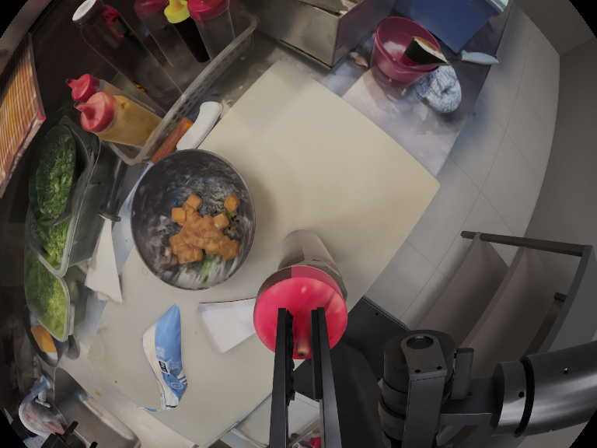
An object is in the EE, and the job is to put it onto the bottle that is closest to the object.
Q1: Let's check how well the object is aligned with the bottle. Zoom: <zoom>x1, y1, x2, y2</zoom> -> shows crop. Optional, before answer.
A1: <zoom>220, 220, 410, 410</zoom>
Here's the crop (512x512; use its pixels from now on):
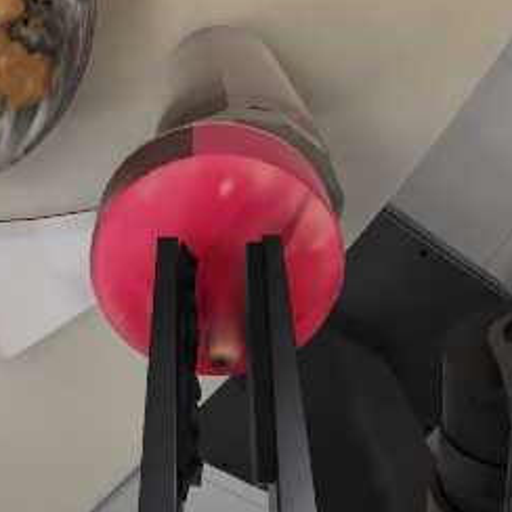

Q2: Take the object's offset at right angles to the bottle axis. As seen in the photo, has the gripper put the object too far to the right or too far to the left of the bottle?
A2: It has put it too far to the left.

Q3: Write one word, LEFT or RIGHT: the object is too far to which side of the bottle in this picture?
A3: LEFT

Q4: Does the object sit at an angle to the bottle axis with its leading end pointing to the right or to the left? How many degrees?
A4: 0 degrees

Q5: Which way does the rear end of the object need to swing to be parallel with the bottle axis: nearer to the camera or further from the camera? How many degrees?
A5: 0 degrees

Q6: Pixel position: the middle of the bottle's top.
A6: [248, 212]

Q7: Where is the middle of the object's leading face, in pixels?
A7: [214, 237]

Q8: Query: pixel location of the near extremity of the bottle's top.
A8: [235, 119]

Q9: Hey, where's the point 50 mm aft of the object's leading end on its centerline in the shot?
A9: [221, 337]

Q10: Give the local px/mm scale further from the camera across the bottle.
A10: 3.3

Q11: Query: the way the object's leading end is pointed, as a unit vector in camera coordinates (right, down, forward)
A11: [-0.02, -0.05, 1.00]

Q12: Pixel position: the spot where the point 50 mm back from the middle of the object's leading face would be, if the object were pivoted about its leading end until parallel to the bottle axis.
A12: [222, 336]

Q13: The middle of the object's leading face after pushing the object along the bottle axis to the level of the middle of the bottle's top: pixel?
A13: [213, 214]

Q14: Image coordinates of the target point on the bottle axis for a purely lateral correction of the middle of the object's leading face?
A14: [253, 235]

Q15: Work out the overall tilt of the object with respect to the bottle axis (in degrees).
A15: 0 degrees
